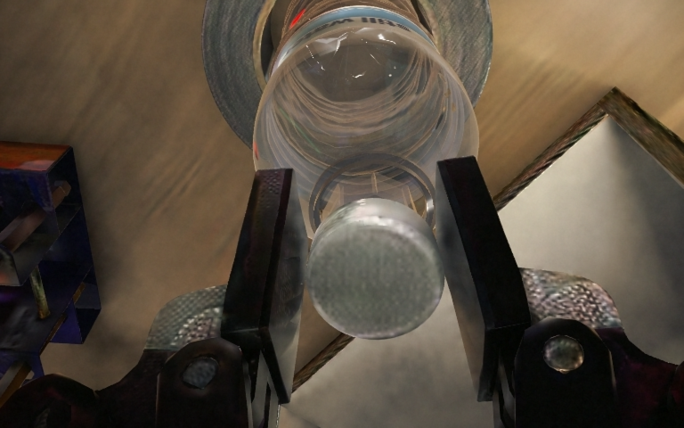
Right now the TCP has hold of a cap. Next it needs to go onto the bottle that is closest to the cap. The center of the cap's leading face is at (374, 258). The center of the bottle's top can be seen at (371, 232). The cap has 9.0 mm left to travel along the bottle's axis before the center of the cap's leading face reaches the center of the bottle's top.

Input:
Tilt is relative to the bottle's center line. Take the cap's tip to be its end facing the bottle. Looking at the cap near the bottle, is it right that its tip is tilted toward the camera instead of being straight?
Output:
No

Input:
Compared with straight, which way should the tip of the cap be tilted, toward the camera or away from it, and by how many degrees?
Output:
Toward the camera, 6°

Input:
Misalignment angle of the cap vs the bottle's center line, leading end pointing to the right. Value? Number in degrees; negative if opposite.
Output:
0

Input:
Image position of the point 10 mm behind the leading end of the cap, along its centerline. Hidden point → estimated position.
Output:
(376, 284)

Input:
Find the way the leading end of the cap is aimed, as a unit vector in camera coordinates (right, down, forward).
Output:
[0.01, -0.42, 0.91]

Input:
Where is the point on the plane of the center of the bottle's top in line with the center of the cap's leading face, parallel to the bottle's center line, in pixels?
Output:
(372, 233)

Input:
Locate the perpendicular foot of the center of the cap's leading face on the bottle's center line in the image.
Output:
(373, 257)
